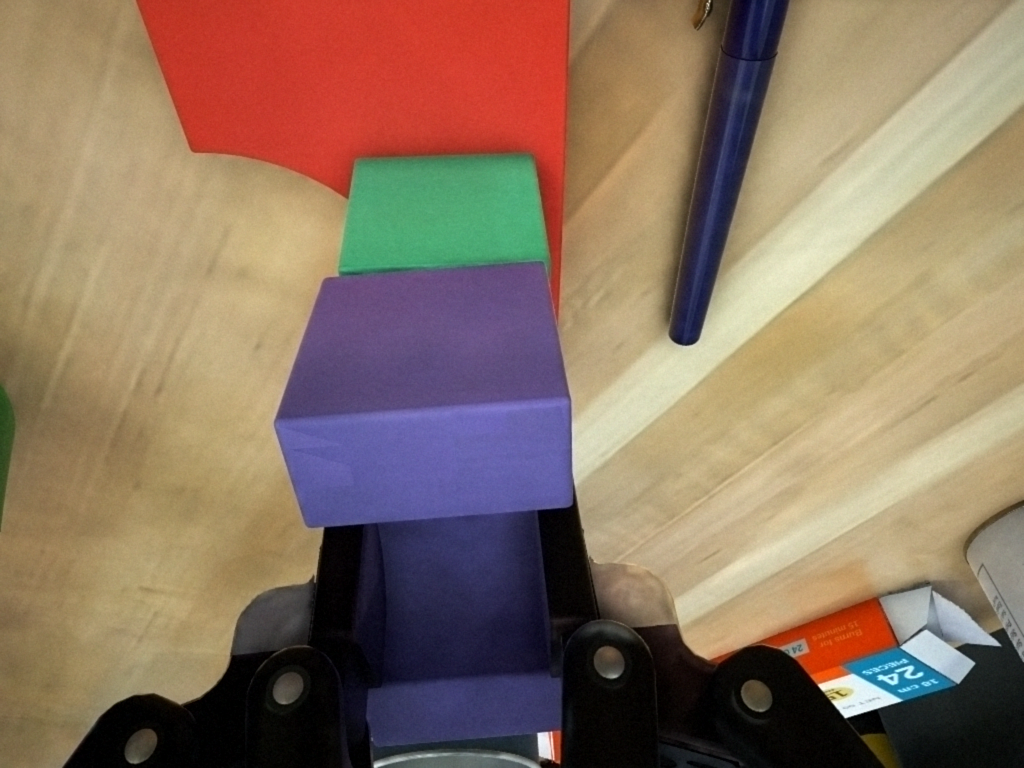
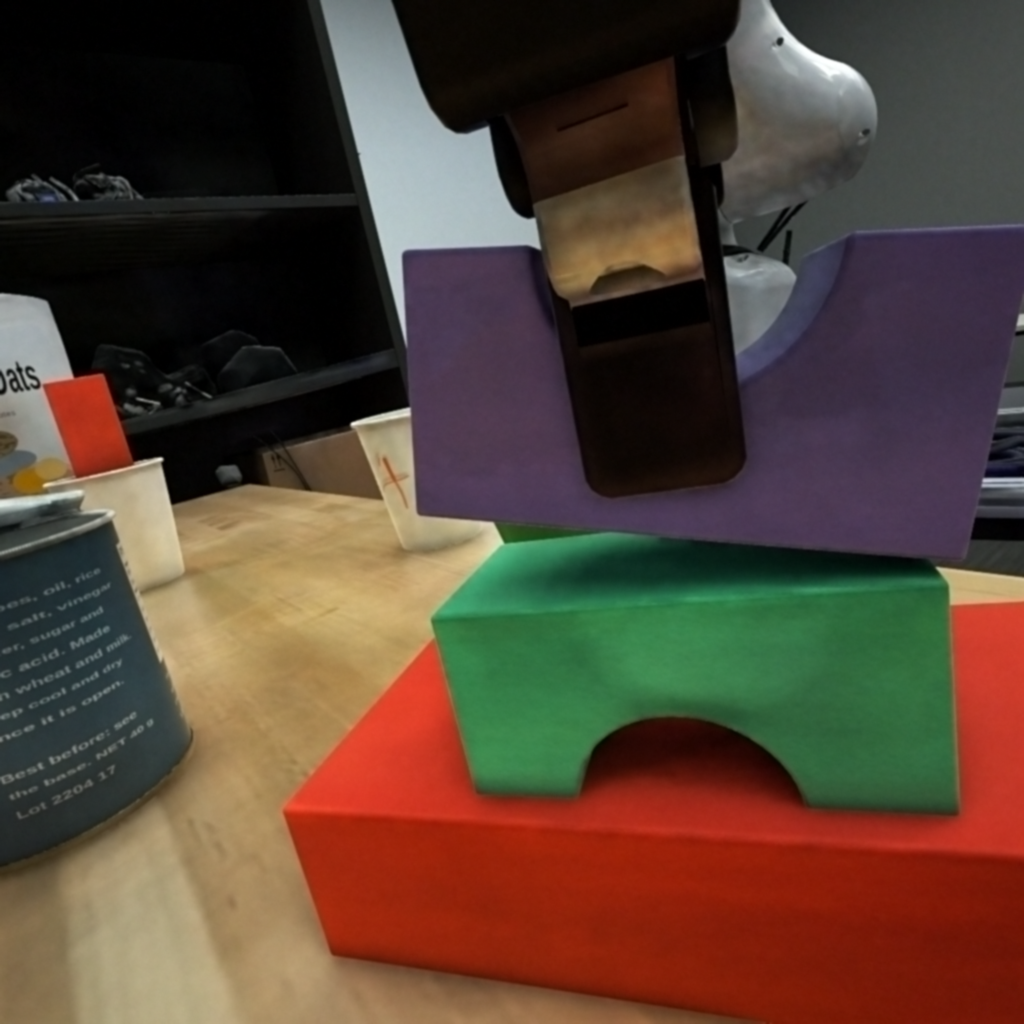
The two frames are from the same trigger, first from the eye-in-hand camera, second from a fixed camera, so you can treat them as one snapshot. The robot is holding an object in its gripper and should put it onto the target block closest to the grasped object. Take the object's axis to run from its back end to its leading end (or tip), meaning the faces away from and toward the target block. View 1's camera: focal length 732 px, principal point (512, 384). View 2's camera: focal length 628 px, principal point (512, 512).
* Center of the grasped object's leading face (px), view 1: (457, 442)
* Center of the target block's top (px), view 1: (459, 410)
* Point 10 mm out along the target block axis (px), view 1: (459, 448)
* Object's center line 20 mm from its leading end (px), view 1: (457, 515)
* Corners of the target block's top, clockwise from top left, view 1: (333, 269), (553, 258), (546, 507), (393, 516)
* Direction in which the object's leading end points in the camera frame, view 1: [-0.06, -0.57, 0.82]
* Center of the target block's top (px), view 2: (664, 556)
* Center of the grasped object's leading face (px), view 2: (666, 501)
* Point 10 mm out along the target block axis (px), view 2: (656, 501)
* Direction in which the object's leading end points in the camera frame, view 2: [0.01, 0.95, 0.31]
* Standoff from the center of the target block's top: 10 mm
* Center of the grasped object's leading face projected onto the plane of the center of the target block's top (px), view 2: (674, 554)
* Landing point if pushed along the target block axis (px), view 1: (457, 405)
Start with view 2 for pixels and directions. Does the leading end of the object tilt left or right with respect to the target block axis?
Left
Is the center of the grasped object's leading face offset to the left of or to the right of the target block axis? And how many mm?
2 mm right
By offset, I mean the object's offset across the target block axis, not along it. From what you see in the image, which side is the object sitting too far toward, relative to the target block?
The right
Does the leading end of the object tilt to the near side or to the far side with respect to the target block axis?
Far side
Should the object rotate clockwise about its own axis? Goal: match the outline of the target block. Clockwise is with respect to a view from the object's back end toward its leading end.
Yes
